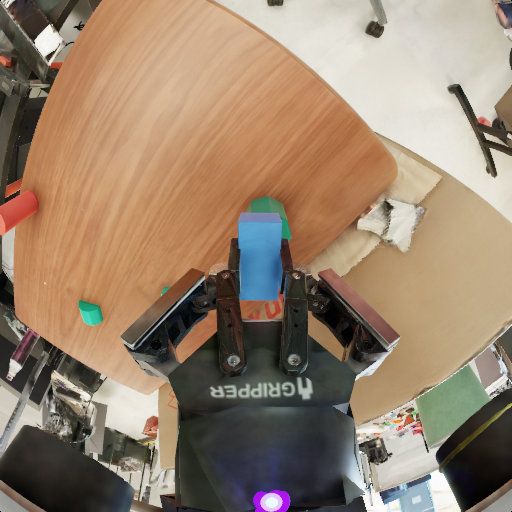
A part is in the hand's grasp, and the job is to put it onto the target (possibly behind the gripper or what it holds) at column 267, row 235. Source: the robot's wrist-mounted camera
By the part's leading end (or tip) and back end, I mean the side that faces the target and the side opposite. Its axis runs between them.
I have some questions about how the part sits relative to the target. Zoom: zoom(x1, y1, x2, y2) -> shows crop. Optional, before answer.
zoom(190, 180, 320, 310)
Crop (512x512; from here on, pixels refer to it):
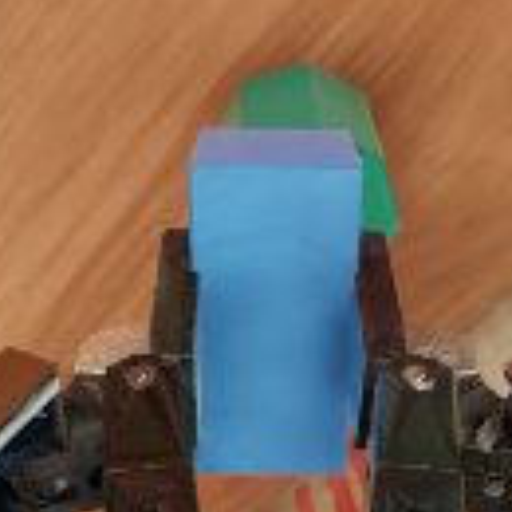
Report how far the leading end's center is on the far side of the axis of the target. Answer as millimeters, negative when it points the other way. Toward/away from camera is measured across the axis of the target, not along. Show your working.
Leading end at [271, 272], target at [305, 218]
Gap along the axis ≈ 6.5 mm
Pushed straight on, it lands at [270, 256]
Its miss has a component of 35.9 px further from the camera
Scale that way ≈ 4.27 px/mm
Offset = 35.9 / 4.27 = 8.4 mm
So: 8.4
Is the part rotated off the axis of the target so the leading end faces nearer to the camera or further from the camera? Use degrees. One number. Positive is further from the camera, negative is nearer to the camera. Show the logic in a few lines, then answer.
If it were straight, the part would be seen about 31° from end-on
It's seen about 20° from end-on
Its back end leans 31 - 20 = 11° nearer to the camera, so its leading end points further from the camera
So: 11
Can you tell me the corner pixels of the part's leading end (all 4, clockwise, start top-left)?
[198, 126], [348, 129], [336, 403], [201, 402]
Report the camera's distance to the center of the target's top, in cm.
20.0 cm
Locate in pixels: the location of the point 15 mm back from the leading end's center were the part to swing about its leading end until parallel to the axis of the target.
[272, 312]
